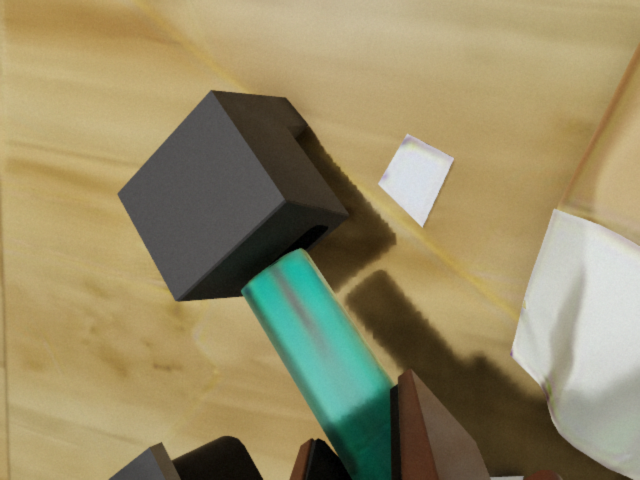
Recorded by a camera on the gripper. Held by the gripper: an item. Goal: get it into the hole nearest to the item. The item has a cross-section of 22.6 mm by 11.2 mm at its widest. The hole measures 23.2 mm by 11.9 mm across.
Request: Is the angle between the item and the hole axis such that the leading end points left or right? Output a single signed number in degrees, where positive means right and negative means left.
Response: 0
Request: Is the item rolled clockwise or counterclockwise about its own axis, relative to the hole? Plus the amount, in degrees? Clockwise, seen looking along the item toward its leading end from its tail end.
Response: clockwise, 17 degrees
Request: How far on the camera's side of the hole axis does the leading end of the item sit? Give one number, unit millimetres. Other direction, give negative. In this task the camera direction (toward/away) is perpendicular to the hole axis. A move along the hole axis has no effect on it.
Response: +7.1
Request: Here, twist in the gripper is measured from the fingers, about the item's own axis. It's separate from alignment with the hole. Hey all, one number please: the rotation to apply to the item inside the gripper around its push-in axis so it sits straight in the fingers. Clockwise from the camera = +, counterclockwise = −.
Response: -12°
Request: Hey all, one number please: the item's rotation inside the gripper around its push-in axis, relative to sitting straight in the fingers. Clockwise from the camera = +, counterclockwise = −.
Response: 12°
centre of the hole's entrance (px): (297, 248)
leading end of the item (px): (272, 267)
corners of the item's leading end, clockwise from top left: (236, 285), (296, 242), (305, 251), (249, 291)
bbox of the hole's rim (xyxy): [267, 225, 328, 270]
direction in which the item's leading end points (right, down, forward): [-0.53, -0.78, 0.34]
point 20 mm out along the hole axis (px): (331, 300)
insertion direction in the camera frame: [-0.54, -0.78, 0.32]
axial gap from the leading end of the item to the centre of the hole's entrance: 3.2 mm
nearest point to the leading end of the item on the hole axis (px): (302, 256)
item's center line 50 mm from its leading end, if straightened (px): (365, 415)
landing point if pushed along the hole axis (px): (266, 259)
